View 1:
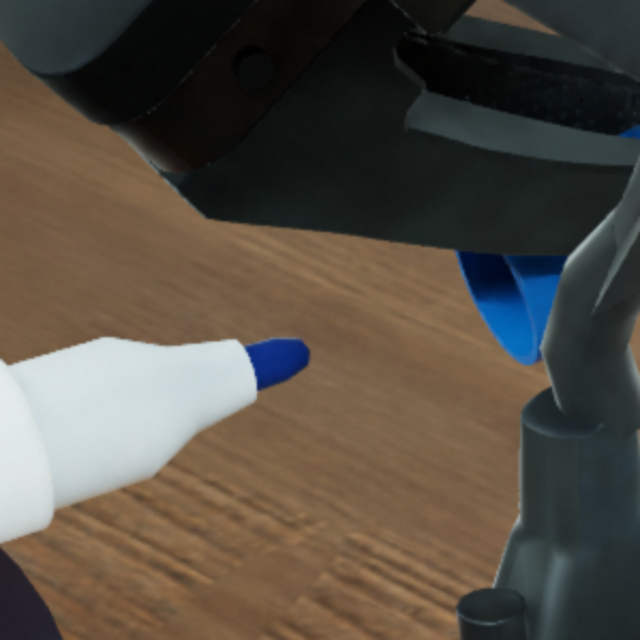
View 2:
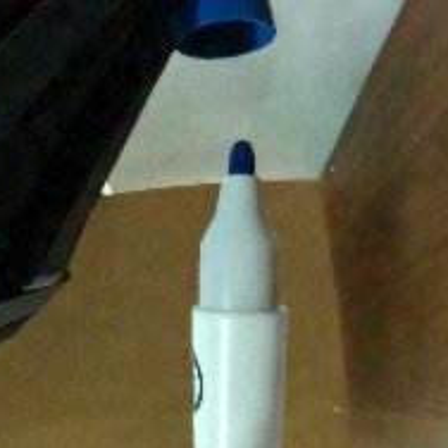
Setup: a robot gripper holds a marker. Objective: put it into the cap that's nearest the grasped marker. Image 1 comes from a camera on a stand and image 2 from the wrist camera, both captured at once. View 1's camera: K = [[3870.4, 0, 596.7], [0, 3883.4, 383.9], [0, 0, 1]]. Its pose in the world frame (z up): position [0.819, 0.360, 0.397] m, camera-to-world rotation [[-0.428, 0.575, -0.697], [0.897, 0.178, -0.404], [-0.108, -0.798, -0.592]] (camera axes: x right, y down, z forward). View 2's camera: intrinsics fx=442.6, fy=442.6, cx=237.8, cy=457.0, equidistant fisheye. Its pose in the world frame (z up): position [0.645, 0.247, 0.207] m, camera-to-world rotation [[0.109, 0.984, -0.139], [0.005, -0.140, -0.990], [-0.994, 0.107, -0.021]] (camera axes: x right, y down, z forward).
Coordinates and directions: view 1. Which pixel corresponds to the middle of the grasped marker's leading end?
(309, 350)
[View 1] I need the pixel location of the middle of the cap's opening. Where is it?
(494, 287)
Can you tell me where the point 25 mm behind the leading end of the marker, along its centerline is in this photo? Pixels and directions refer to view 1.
(46, 432)
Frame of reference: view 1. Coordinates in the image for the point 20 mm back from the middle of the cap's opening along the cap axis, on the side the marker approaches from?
(296, 382)
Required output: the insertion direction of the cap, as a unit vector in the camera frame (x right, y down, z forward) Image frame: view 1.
[0.86, -0.42, 0.30]
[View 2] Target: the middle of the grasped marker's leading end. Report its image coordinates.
(242, 139)
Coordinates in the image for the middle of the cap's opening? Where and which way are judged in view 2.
(225, 40)
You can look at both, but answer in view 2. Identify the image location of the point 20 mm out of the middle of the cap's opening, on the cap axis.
(245, 152)
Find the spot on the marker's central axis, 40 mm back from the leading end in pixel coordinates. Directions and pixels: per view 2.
(238, 379)
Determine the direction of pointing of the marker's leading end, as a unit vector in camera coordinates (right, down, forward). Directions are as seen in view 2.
[0.01, -0.89, -0.45]
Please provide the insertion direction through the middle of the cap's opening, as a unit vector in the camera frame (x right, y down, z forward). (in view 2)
[-0.15, -0.88, -0.45]
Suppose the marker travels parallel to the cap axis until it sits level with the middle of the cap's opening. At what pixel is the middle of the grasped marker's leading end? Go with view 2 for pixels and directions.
(226, 49)
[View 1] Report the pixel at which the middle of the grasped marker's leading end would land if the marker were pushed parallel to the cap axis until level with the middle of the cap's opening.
(475, 271)
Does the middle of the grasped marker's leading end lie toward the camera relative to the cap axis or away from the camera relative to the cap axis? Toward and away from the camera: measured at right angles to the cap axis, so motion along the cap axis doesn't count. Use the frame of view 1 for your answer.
away
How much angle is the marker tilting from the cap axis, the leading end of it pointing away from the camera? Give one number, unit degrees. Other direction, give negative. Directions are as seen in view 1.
5
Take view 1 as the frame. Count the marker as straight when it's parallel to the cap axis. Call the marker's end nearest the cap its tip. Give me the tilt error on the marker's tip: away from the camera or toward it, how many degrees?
Away from the camera, 5°
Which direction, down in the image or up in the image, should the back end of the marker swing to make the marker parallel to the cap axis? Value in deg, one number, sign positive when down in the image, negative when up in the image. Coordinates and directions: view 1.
7
